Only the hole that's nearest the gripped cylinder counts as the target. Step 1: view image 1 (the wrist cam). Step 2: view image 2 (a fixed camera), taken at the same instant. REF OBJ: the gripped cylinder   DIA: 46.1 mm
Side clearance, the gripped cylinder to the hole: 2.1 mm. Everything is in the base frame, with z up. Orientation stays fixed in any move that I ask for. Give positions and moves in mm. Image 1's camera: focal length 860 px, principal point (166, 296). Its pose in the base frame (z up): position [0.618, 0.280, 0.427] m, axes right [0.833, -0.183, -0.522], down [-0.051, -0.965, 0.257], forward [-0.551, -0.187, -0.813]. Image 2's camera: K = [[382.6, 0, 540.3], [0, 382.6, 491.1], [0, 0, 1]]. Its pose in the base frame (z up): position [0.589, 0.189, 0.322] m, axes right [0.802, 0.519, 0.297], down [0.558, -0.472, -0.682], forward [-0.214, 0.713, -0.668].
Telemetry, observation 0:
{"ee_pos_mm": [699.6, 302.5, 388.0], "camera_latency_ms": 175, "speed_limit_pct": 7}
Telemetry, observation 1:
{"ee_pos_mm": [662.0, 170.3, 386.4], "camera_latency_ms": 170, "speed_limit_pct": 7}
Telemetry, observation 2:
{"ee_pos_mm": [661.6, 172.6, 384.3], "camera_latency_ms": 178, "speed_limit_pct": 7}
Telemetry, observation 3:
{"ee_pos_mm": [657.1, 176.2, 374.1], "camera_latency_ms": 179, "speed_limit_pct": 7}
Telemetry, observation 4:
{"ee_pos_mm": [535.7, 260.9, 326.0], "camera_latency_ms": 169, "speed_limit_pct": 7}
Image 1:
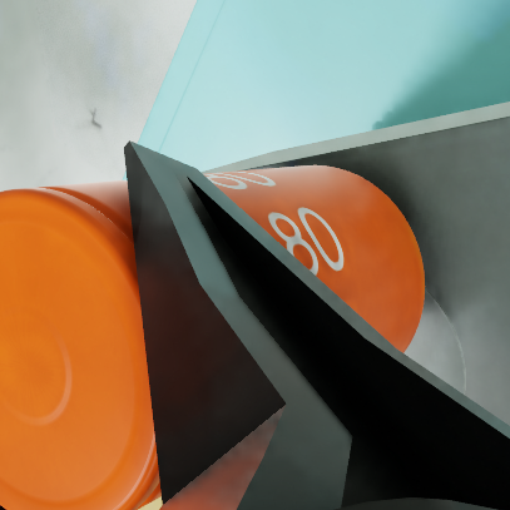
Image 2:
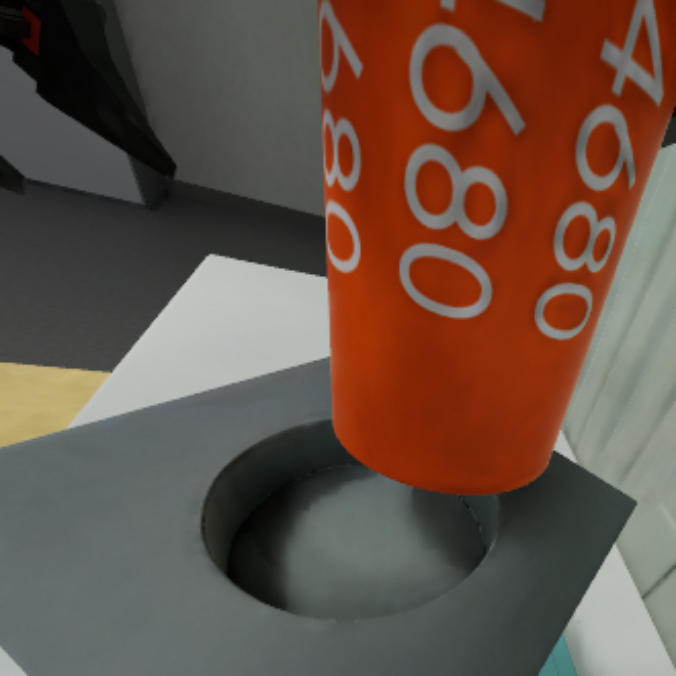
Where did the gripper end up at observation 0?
[699.6, 302.5, 388.0]
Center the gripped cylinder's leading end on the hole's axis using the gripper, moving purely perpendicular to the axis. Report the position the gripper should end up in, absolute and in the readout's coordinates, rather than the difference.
[535.4, 240.1, 326.0]
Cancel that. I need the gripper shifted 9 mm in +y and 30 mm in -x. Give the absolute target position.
[505.7, 269.9, 326.0]
